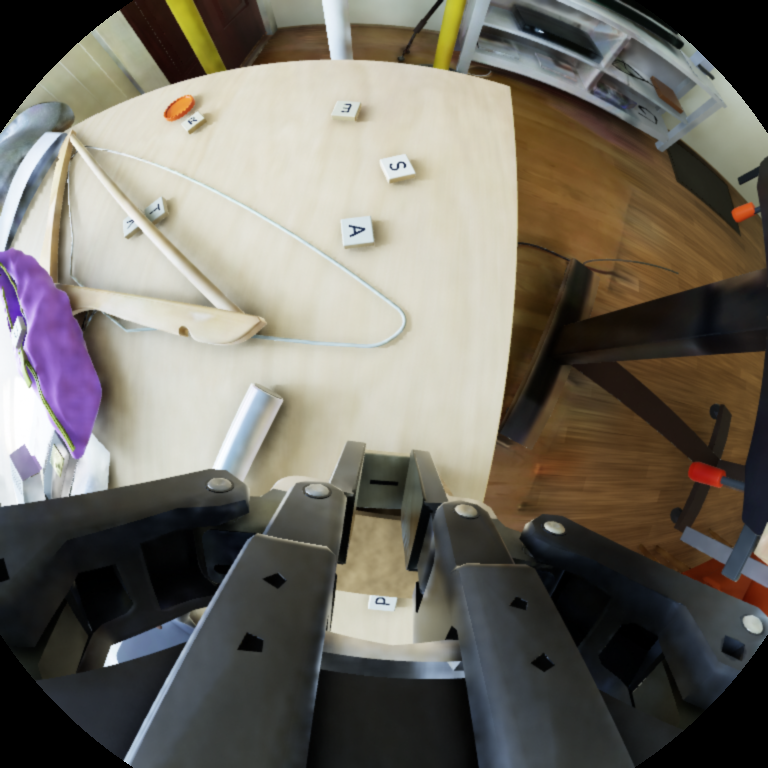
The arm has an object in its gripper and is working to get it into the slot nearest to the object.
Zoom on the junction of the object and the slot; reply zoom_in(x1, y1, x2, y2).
zoom_in(300, 410, 450, 560)
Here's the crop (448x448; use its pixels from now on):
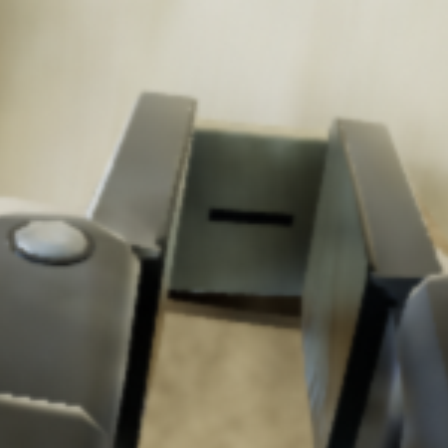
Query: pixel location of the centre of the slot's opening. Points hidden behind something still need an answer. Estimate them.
[250, 298]
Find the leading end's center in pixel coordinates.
[231, 285]
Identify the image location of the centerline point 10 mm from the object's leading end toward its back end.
[245, 204]
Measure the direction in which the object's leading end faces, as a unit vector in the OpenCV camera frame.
[-0.16, 0.99, 0.00]
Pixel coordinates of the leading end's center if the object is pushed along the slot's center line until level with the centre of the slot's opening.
[228, 304]
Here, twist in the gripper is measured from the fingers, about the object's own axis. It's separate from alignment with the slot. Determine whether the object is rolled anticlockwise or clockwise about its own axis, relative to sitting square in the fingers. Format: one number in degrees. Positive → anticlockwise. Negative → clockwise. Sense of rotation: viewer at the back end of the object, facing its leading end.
14
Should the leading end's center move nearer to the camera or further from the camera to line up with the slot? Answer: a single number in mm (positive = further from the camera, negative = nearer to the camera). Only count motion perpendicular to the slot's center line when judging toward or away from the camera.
2.8
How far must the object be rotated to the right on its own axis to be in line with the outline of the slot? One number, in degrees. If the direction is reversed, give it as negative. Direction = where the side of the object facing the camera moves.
-13
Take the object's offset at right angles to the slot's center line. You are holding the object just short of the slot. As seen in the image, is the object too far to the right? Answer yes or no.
No
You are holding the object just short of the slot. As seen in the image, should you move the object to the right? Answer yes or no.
Yes
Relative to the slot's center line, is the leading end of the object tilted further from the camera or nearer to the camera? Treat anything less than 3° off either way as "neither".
neither
